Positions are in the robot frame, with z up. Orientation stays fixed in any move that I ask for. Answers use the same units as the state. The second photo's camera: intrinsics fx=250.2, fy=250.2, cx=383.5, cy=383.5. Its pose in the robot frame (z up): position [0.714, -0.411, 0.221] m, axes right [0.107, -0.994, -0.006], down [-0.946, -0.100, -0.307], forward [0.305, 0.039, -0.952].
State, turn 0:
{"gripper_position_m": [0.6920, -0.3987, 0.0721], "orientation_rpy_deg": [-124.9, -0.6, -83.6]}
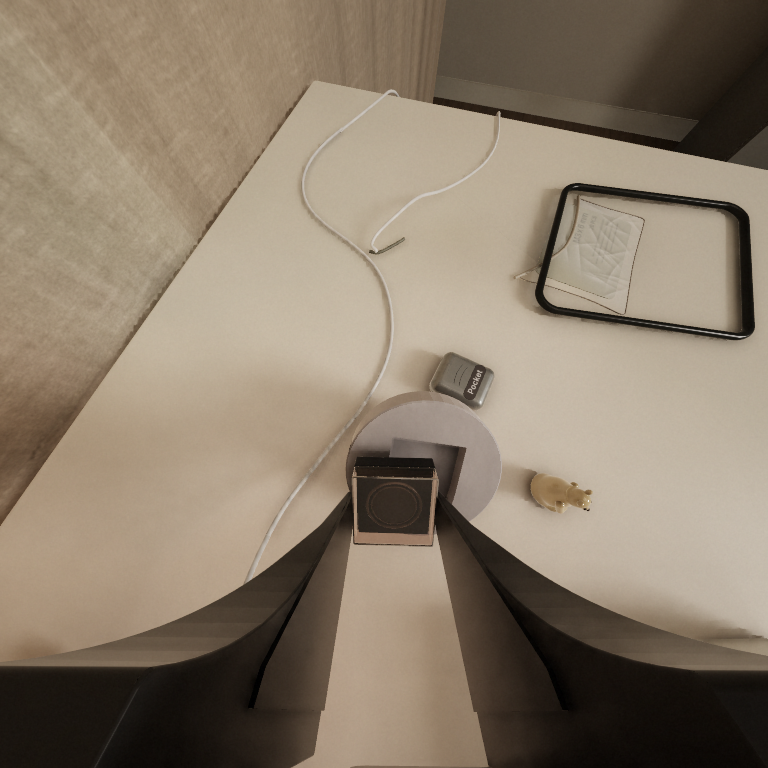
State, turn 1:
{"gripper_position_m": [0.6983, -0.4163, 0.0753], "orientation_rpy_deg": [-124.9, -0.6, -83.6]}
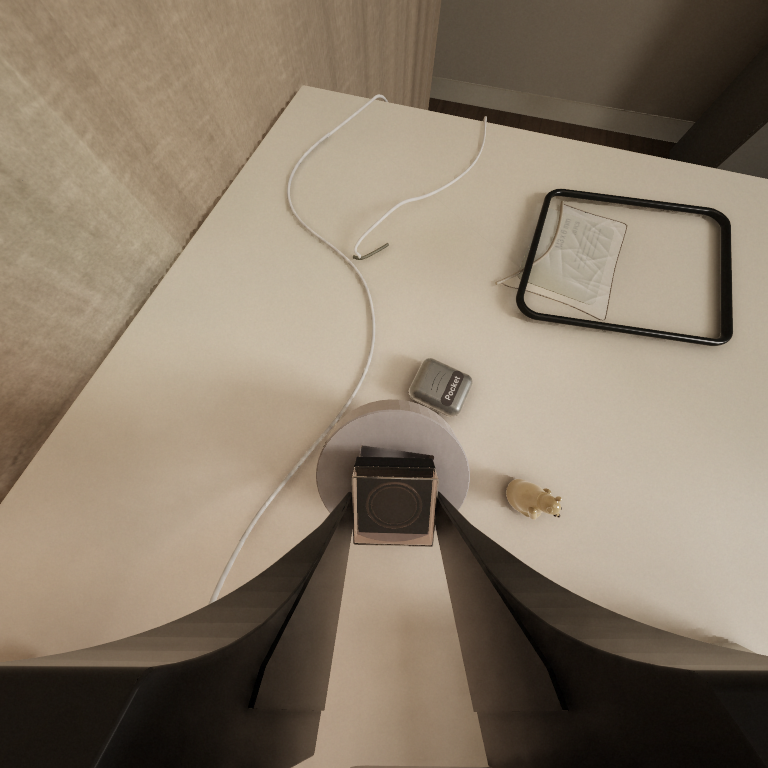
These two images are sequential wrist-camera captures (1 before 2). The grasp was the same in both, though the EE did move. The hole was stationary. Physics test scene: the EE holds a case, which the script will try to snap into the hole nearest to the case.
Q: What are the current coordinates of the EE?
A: [0.6983, -0.4163, 0.0753]

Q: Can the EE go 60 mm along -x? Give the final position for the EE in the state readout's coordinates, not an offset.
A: [0.6383, -0.4163, 0.0753]

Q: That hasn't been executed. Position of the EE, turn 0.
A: [0.6920, -0.3987, 0.0721]

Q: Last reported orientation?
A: [-124.9, -0.6, -83.6]
